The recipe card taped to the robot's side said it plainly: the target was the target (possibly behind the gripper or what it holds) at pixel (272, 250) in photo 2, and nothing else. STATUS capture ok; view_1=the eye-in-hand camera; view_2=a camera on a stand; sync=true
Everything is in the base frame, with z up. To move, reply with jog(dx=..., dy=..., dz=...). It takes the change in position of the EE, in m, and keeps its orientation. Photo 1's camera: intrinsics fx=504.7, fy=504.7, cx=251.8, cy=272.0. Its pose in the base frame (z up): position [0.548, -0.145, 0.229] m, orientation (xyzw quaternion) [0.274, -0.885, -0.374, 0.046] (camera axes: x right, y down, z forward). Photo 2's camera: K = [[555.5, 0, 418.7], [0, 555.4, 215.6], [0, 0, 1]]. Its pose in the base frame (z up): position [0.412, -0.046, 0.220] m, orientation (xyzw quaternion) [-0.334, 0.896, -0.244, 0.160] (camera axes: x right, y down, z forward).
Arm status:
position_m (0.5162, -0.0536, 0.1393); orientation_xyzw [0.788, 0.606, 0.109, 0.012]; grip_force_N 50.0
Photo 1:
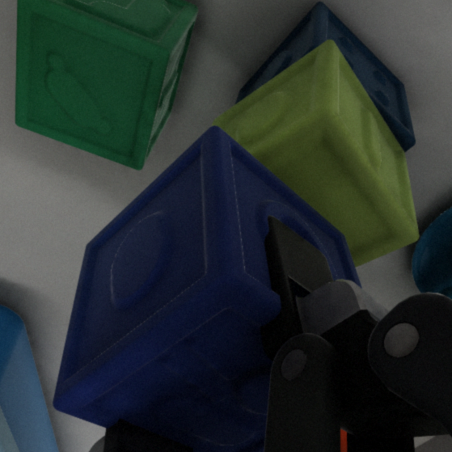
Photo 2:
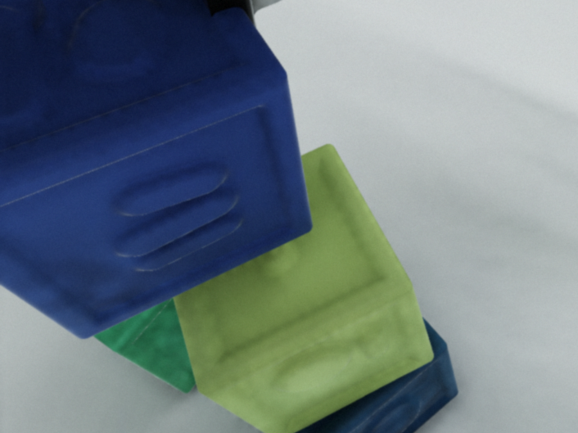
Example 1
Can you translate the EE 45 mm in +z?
jog(dx=0.0000, dy=0.0000, dz=0.0450)
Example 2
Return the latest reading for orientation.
[0.788, 0.606, 0.109, 0.012]
